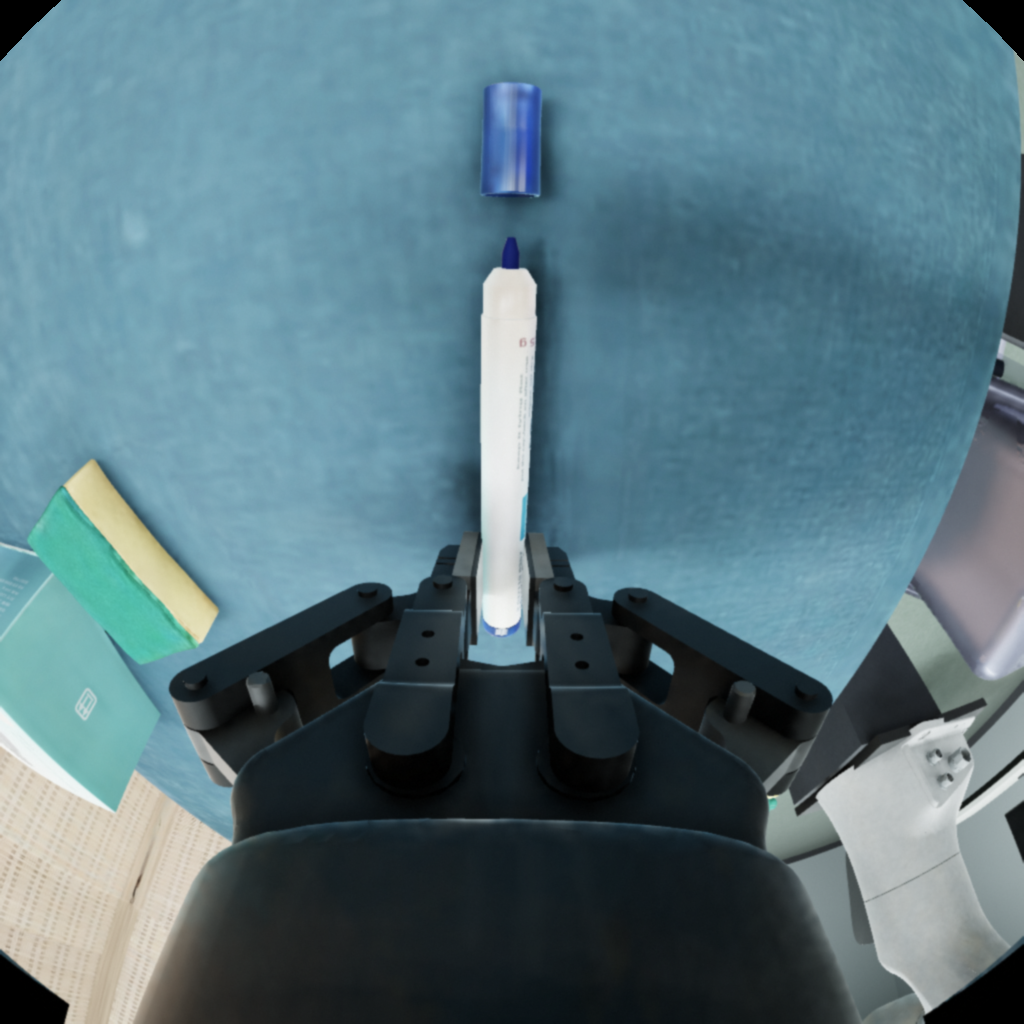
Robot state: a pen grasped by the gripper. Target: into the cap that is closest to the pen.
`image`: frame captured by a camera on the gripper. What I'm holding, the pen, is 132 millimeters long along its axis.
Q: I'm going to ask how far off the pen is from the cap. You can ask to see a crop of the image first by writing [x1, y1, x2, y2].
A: [400, 140, 640, 380]
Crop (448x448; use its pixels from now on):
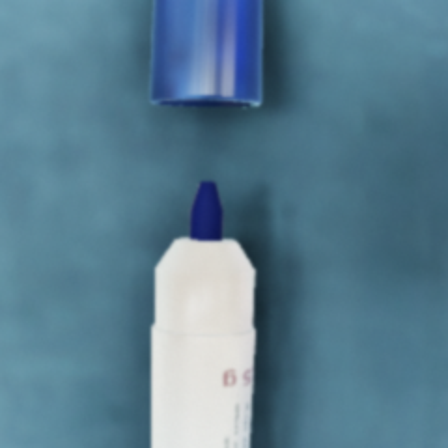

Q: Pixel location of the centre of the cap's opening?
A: (205, 103)

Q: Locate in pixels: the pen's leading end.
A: (207, 181)

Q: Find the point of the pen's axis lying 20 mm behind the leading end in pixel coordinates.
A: (203, 325)

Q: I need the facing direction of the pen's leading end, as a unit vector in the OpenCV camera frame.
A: [0.03, -0.83, -0.56]

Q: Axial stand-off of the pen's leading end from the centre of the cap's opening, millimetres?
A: 11.3 mm

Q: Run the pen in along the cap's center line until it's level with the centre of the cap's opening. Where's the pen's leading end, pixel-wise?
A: (209, 99)

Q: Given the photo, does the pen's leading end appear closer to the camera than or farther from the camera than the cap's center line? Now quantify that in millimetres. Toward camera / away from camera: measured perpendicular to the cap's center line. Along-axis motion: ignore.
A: Unclear from this view: probably between 13.0 mm closer and 3.0 mm farther. I'd look again from closer, or from another side.

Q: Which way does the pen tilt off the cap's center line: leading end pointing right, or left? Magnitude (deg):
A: 1 deg right
